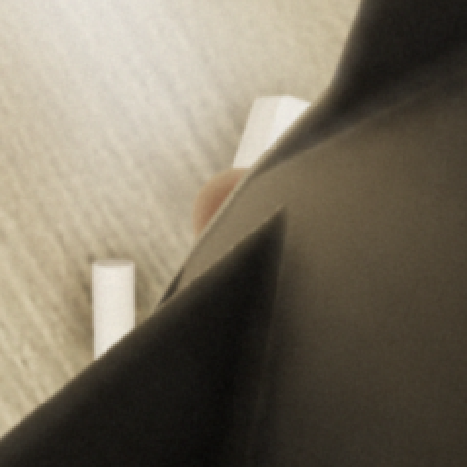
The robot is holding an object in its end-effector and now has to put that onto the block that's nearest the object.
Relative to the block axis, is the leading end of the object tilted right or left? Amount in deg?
1° right

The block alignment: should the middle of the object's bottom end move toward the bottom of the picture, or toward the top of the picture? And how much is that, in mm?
3.6 mm up

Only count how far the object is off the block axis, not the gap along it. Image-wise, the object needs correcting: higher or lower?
Higher

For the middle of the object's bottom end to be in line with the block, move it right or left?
right

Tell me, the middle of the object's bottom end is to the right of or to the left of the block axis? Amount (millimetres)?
17.9 mm left

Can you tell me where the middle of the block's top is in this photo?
[334, 193]

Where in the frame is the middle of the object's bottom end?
[239, 214]

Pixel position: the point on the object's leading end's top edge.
[239, 166]

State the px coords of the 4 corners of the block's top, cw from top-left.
[283, 92], [429, 144], [381, 288], [234, 244]

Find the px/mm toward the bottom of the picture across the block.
5.4

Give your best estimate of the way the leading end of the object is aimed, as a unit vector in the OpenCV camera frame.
[-0.14, -0.14, 0.98]

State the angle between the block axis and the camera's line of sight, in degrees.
17

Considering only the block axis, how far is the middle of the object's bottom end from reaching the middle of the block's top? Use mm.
0.3 mm

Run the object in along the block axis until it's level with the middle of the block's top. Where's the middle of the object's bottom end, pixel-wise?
[239, 214]
